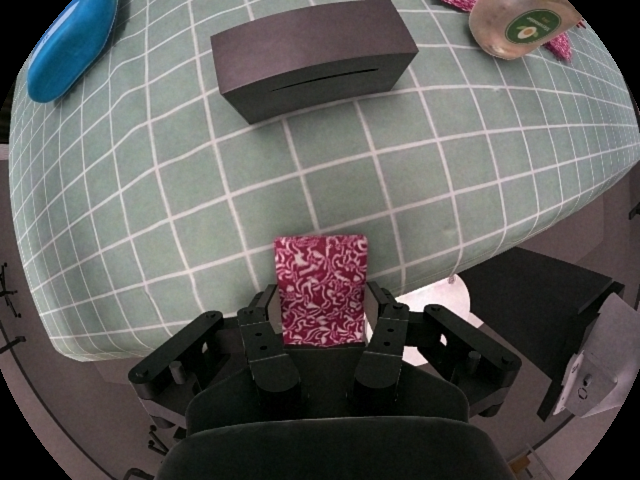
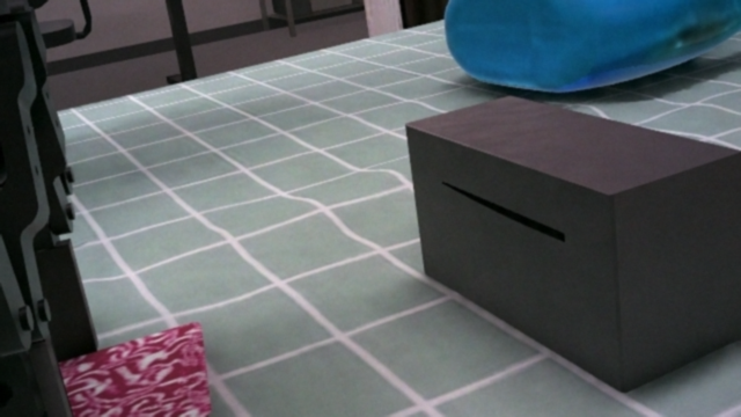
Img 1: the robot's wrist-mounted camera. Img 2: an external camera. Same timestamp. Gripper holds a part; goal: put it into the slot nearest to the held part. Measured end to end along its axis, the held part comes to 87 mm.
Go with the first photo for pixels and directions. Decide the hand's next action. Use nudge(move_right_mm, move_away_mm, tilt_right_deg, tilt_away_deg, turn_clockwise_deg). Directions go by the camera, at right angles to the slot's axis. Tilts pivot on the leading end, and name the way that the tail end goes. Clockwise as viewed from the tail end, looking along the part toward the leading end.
nudge(26.1, -25.9, 14, -4, 0)
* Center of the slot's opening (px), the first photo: x=324, y=78
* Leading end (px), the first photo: x=320, y=235
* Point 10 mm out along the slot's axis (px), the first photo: x=330, y=94
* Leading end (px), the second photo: x=206, y=363
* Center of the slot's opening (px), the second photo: x=497, y=209
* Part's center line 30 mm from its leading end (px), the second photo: x=95, y=397
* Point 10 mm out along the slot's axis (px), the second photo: x=466, y=219
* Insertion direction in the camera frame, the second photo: [0.88, -0.27, 0.38]
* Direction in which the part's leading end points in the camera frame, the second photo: [0.95, -0.28, 0.13]
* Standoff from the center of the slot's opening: 80.4 mm
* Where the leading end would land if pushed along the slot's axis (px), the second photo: x=460, y=275
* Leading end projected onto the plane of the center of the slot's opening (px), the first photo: x=284, y=109

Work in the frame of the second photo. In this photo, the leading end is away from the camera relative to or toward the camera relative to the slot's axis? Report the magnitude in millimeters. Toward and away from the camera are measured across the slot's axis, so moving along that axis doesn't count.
Away, 33.7 mm

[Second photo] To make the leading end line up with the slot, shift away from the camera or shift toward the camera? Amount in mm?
Toward, 33.7 mm
